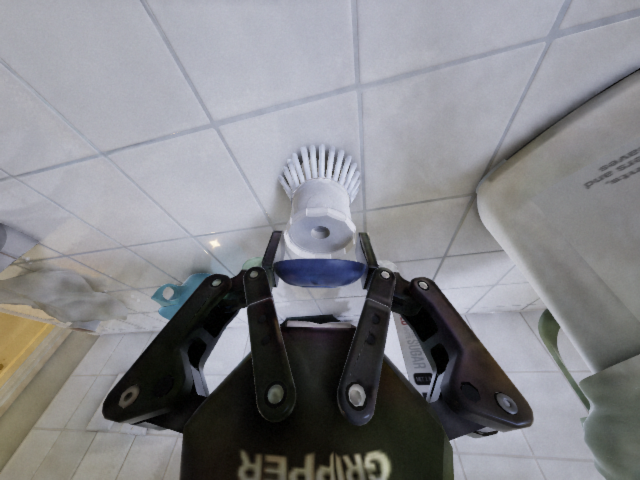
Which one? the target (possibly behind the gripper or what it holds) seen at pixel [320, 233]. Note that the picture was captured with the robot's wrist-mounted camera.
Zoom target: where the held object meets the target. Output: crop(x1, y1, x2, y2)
crop(220, 180, 380, 340)
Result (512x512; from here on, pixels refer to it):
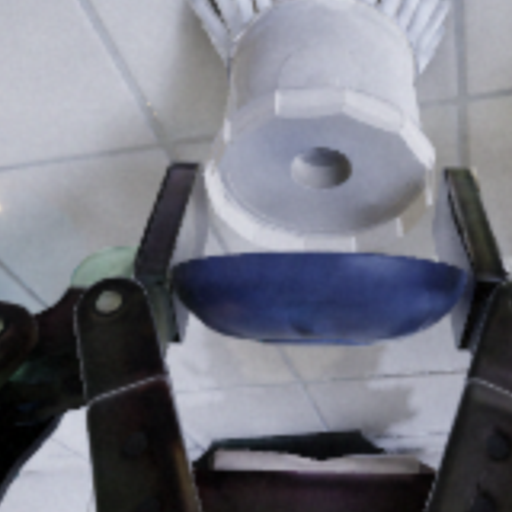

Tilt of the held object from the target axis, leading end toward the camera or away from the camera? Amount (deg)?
toward, 26 degrees

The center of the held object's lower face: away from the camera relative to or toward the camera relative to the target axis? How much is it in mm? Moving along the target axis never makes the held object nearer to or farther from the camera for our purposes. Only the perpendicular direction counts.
away, 0.3 mm
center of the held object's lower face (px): [318, 272]
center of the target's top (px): [321, 171]
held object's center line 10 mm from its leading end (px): [317, 322]
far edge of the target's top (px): [319, 237]
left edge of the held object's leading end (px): [173, 271]
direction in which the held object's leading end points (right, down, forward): [0.01, -0.97, 0.26]
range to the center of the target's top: 14.0 cm
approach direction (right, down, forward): [0.01, -0.75, 0.66]
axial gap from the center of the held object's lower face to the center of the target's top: 28.0 mm
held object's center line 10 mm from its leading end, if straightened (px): [317, 316]
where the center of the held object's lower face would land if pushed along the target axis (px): [320, 172]
